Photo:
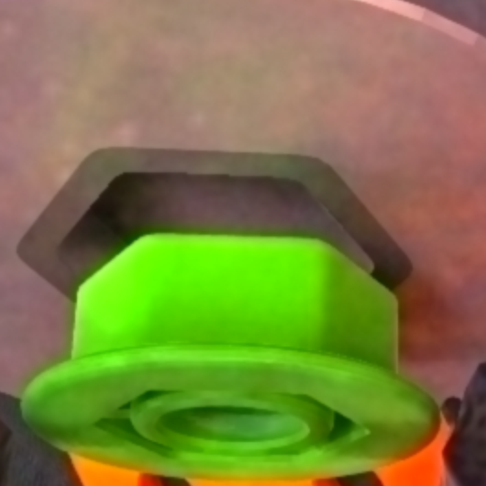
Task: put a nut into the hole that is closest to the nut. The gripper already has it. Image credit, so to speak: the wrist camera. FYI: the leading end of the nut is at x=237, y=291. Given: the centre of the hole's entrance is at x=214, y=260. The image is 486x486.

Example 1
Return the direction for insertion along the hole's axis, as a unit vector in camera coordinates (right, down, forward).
[0.03, -0.87, 0.49]

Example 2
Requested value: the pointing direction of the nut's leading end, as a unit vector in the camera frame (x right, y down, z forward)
[0.02, -0.95, 0.32]

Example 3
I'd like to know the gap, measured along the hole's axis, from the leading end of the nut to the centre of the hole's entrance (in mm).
4.4

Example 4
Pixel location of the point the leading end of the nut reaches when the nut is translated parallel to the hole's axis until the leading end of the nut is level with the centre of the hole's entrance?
x=240, y=248

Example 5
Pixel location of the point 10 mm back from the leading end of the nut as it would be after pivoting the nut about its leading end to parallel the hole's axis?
x=230, y=394

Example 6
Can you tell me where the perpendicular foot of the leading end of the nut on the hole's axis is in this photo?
x=211, y=303

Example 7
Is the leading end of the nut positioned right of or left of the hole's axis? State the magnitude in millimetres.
2.2 mm right

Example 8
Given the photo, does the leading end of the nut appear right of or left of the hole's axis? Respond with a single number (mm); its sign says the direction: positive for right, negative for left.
2.2

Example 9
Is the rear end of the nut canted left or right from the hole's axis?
Right

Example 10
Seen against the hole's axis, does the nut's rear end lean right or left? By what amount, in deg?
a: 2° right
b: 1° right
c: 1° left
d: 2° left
a

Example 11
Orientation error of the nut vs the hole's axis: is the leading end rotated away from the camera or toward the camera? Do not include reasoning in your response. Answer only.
Toward

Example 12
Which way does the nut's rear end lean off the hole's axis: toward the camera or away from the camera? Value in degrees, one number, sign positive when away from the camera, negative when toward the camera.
10

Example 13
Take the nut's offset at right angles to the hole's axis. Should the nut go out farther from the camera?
Yes

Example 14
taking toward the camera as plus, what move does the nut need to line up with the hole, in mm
-2.2 mm

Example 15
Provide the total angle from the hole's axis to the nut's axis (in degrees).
11
